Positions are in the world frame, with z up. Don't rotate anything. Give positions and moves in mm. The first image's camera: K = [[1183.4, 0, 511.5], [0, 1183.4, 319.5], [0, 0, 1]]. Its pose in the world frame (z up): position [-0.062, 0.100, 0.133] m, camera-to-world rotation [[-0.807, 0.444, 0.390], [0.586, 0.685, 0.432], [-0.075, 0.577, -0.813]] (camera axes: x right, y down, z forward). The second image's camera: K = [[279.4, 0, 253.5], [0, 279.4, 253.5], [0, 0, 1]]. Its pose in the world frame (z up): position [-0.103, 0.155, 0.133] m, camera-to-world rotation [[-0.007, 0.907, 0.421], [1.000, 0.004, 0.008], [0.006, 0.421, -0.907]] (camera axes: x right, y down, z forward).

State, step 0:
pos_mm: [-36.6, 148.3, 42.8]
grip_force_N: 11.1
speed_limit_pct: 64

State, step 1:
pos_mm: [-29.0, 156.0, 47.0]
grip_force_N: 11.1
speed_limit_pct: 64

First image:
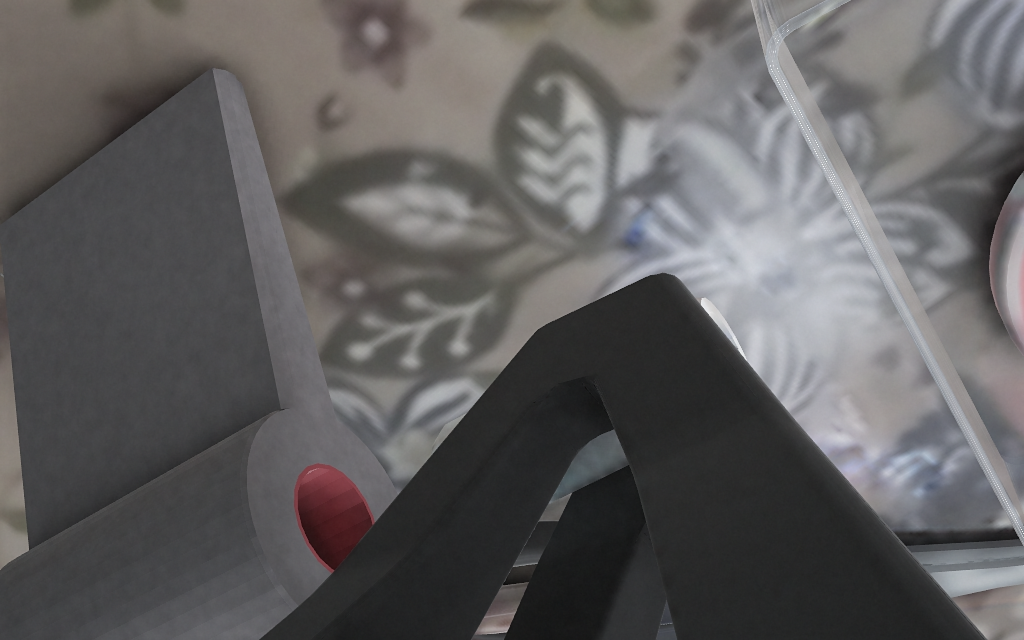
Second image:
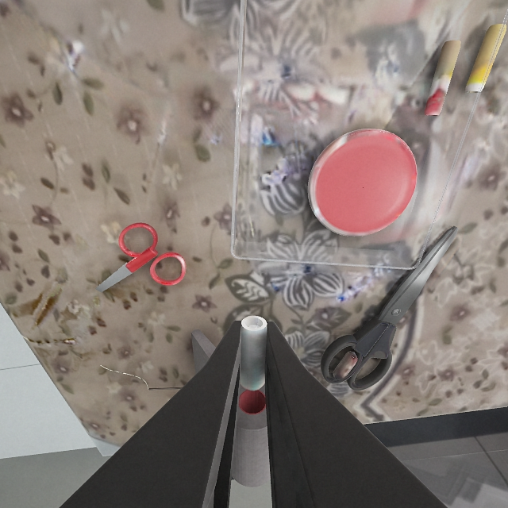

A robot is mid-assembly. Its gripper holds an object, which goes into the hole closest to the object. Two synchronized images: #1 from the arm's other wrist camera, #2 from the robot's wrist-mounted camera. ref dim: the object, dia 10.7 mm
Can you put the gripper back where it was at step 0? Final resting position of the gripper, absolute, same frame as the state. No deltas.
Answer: [-36.6, 148.3, 42.8]
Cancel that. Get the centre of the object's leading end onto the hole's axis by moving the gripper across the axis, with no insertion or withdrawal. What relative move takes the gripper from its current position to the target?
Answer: [0.0, 0.3, -3.9]
